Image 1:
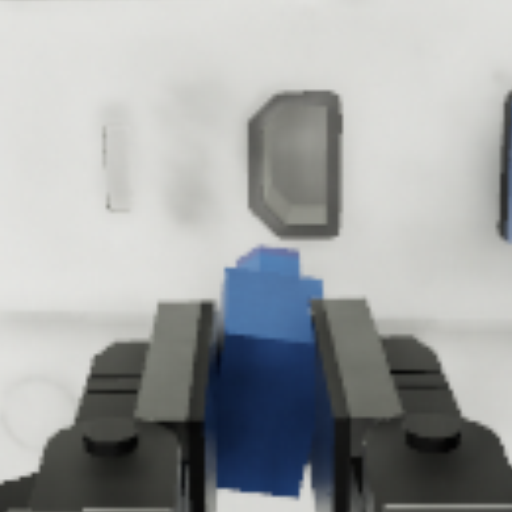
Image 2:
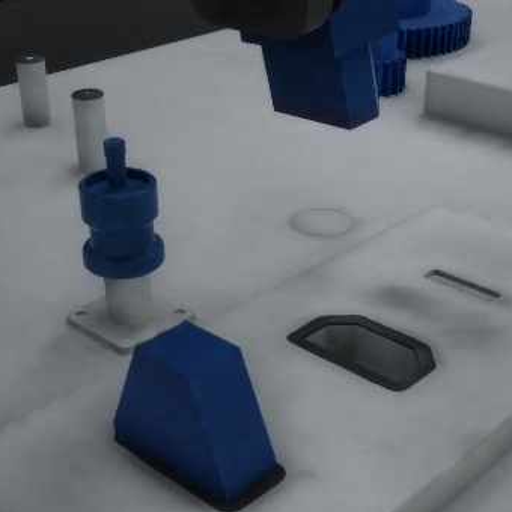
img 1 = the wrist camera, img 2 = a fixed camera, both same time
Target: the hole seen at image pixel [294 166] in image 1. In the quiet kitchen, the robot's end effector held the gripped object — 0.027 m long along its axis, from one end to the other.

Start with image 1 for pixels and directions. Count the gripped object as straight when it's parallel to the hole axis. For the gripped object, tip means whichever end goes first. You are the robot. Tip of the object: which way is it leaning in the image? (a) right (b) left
b
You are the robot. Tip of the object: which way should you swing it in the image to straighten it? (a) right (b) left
a
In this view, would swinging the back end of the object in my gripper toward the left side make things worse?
No
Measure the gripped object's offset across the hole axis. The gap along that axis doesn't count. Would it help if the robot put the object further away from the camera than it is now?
No
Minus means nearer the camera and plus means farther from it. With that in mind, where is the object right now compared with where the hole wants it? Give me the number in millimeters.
+10.6 mm
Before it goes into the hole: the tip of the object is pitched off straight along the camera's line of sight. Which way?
Toward the lens
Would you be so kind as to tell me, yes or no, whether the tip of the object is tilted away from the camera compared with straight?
No
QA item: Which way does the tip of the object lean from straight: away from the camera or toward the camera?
The tip leans 6° toward the camera.
